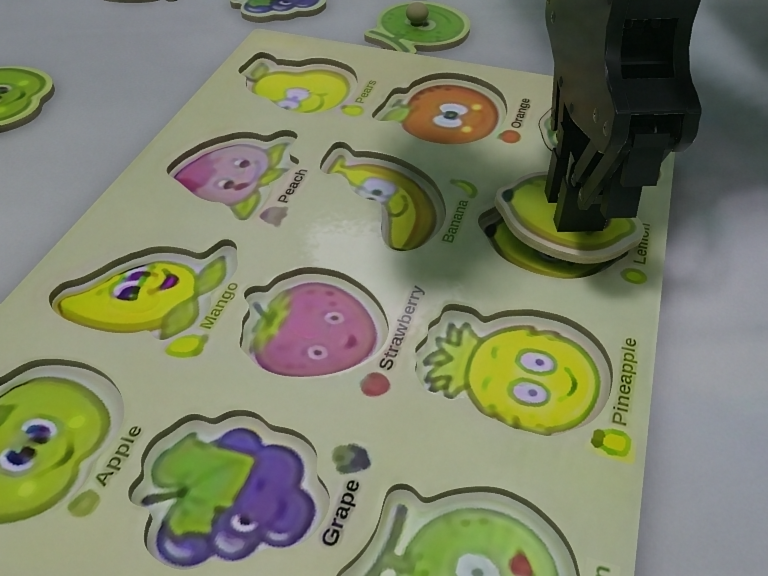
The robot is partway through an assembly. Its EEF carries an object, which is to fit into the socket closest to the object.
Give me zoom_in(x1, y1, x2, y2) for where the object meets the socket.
zoom_in(380, 30, 700, 350)
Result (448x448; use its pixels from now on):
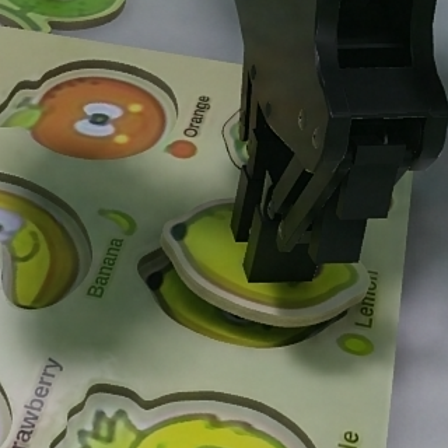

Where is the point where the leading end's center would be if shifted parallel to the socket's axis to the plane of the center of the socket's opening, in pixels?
(259, 275)

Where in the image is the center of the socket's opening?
(242, 282)

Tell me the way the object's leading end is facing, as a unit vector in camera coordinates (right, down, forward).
[-0.08, 0.68, 0.73]

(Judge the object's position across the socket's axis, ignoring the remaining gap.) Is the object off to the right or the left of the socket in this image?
The right

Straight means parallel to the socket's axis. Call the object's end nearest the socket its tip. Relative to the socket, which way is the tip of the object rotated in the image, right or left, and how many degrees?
Left, 5 degrees

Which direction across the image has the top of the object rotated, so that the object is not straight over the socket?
Right

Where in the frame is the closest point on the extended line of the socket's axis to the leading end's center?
(245, 271)

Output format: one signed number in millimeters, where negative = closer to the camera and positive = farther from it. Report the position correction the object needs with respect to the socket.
-4.5

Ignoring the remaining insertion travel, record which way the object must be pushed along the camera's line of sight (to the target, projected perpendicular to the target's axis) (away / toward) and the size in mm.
Toward, 4.5 mm

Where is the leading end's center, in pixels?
(262, 263)
